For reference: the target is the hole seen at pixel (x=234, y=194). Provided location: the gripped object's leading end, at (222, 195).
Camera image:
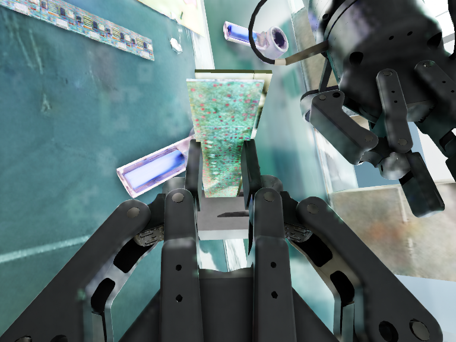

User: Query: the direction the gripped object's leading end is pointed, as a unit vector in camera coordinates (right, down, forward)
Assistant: [-0.04, 0.43, 0.90]
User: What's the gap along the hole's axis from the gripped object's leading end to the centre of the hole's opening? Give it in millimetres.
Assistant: Unclear at this size: probably 0 to 7 mm. A closer look would settle it.
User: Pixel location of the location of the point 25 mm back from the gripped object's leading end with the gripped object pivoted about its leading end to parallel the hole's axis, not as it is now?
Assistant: (222, 185)
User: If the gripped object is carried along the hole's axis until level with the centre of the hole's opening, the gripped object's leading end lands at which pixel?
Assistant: (222, 195)
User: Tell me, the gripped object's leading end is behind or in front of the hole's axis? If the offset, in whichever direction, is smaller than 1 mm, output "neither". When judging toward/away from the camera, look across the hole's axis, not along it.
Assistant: In front
